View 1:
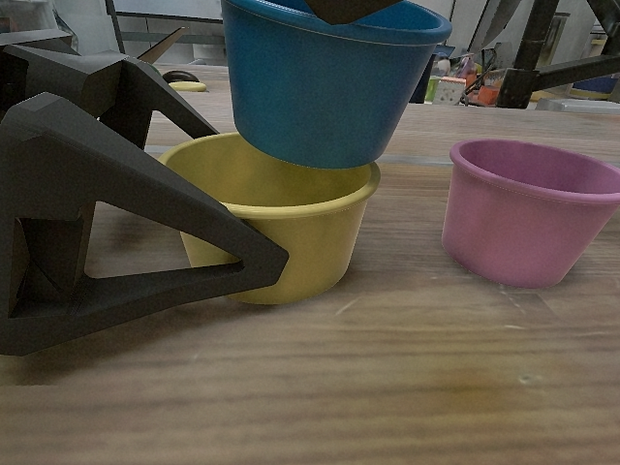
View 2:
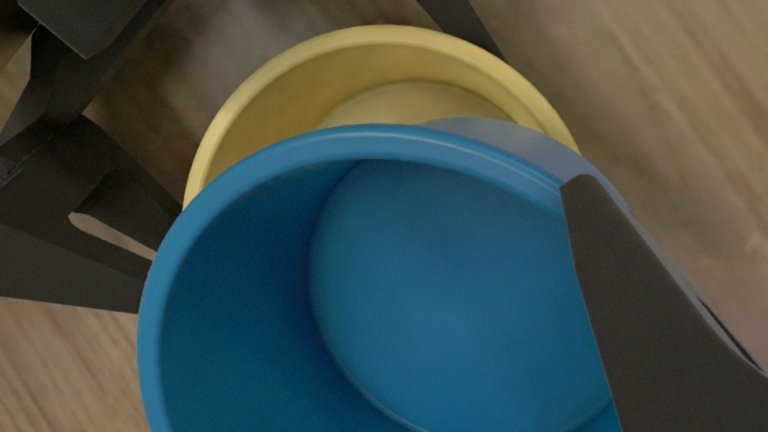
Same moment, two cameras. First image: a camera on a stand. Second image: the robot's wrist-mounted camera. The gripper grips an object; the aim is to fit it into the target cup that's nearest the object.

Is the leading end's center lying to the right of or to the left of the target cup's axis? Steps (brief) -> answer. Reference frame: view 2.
Leading end at [471, 287], target cup at [377, 244]
Gap along the axis ≈ 10.7 mm
Pushed straight in, it lands at [476, 276]
Its miss has a component of 99.8 px to the right
Scale that way ≈ 4.75 px/mm
Offset = 99.8 / 4.75 = 21.0 mm
Final answer: Right
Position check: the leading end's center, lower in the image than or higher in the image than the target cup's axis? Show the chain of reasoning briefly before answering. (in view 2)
Leading end at [471, 287], target cup at [377, 244]
Gap along the axis ≈ 10.7 mm
Pushed straight in, it lands at [476, 276]
Its miss has a component of 28.4 px toward the bottom of the picture
Scale that way ≈ 4.74 px/mm
Offset = 28.4 / 4.74 = 6.0 mm
Final answer: Lower
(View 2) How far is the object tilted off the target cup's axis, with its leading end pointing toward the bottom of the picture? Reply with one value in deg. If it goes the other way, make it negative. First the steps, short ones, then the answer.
Leading end at [471, 287]
30 mm back along its center line: [429, 361]
If it were straight, that would be at [449, 327]
The difference has a component of 36.7 px toward the bottom of the picture
At about 6.26 px/mm, that's 36.7 / 6.26 = 5.9 mm
Its back end leans asin(5.9 / 30) = 11° that way, so its leading end points toward the top of the picture
Final answer: -11
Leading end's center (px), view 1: [311, 127]
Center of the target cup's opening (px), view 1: [271, 160]
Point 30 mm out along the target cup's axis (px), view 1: [270, 82]
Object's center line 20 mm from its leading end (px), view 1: [320, 80]
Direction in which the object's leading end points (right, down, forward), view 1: [-0.16, 0.72, 0.67]
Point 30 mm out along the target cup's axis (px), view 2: [337, 270]
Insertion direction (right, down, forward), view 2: [0.22, -0.11, 0.97]
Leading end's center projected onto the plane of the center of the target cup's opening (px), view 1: [310, 151]
